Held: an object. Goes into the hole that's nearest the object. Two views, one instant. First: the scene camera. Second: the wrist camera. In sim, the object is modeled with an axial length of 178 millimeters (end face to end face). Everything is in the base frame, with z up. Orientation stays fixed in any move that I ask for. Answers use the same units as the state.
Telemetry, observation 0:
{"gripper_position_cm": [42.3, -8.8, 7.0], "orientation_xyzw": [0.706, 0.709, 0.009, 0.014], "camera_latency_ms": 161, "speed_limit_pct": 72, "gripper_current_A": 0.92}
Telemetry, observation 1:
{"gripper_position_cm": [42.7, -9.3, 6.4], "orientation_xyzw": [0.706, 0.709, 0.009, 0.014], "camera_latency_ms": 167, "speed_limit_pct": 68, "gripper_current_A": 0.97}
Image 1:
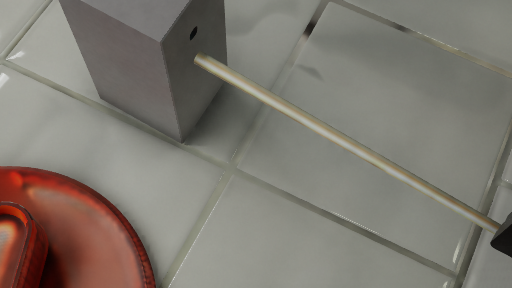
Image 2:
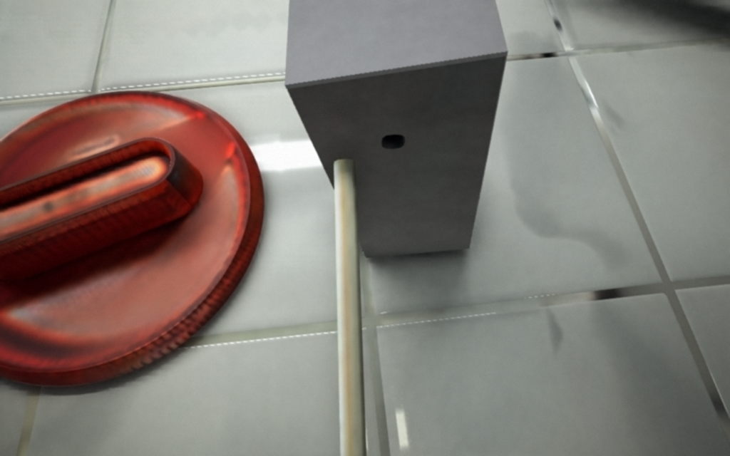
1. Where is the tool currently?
[42.7, -9.3, 6.4]
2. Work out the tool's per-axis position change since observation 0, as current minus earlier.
[0.4, -0.5, -0.6]
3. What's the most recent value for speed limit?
68%
